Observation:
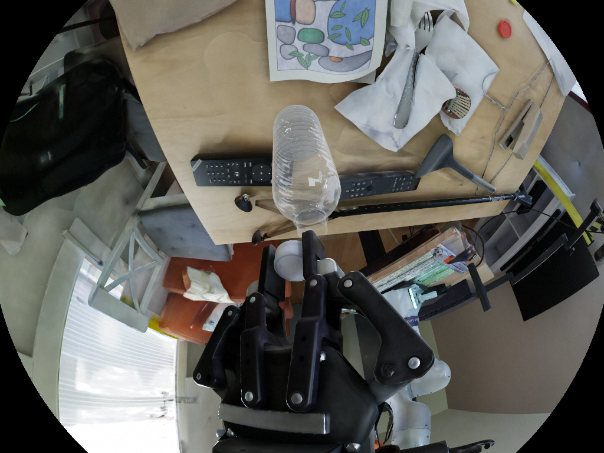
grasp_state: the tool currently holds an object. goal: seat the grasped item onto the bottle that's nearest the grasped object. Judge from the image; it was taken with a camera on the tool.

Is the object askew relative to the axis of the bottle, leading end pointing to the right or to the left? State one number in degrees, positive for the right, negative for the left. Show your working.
Leading end at x=295, y=256
10 mm back along its center line: x=293, y=266
If it were straight, that would be at x=296, y=269
The difference has a component of 2.3 px to the left
At about 1.49 px/mm, that's 2.3 / 1.49 = 1.5 mm
Its rear end leans asin(1.5 / 10) = 9° that way, so its leading end points to the right
=> +9
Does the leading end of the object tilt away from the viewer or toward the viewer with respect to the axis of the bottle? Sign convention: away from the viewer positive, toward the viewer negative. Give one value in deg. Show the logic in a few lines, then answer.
Leading end at x=295, y=256
10 mm back along its center line: x=293, y=266
If it were straight, that would be at x=296, y=269
The difference has a component of 2.4 px toward the viewer
At about 0.68 px/mm, that's 2.4 / 0.68 = 3.5 mm
Its rear end leans asin(3.5 / 10) = 20° that way, so its leading end points away from the viewer
=> +20
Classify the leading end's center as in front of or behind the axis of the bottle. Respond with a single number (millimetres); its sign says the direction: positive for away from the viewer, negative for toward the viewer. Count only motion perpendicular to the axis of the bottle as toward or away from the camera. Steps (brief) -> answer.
Leading end at x=295, y=256, bottle at x=311, y=221
Gap along the axis ≈ 30.4 mm
Pushed straight on, it lands at x=292, y=222
Its miss has a component of 1.3 px toward the viewer
Scale that way ≈ 0.8 px/mm
Offset = 1.3 / 0.8 = 1.6 mm
=> -1.6
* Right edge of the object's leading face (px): x=315, y=256
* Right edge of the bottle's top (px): x=328, y=219
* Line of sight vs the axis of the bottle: 51°
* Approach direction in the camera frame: [-0.09, -0.79, 0.61]
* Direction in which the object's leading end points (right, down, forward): [0.10, -0.54, 0.84]
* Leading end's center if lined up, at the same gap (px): x=315, y=255
